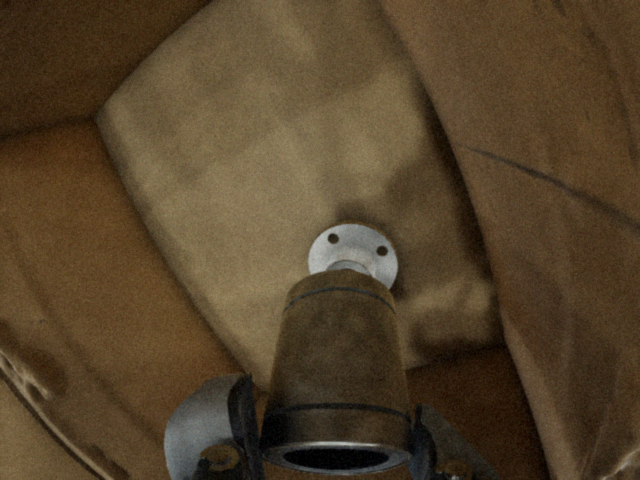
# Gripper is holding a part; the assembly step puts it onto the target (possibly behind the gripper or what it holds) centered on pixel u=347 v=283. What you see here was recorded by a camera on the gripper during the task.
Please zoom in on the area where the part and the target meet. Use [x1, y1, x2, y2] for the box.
[130, 150, 460, 480]
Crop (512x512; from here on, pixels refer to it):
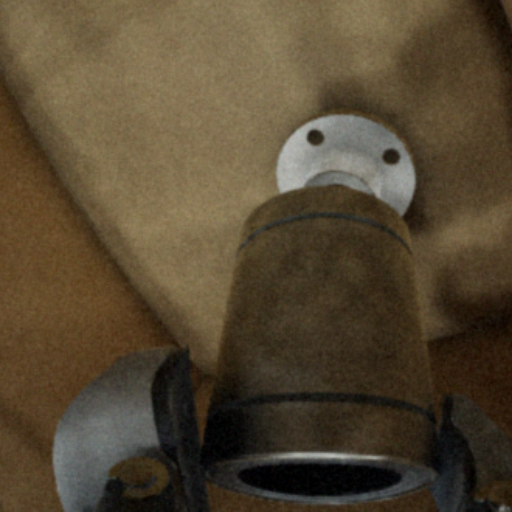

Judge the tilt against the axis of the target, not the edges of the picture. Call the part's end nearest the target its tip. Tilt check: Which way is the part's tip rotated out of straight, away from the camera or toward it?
The tip is rotated 10° toward the camera.

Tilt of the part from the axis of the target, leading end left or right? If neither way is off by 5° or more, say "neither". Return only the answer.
left

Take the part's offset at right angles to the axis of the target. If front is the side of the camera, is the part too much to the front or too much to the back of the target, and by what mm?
Too much to the front, 1.6 mm.

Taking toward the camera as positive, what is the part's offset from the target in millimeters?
1.6 mm

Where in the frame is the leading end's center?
[324, 248]

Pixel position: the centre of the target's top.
[337, 207]

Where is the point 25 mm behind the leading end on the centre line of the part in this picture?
[323, 318]

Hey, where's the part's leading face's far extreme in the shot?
[307, 296]

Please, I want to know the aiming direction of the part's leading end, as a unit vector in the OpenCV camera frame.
[0.05, -0.58, 0.81]

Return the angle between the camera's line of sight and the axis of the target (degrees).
32

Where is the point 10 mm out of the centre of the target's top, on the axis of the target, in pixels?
[332, 222]

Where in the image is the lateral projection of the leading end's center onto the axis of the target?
[324, 253]

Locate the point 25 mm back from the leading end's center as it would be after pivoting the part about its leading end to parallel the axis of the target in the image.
[308, 304]

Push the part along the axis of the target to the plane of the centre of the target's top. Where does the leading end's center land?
[337, 203]
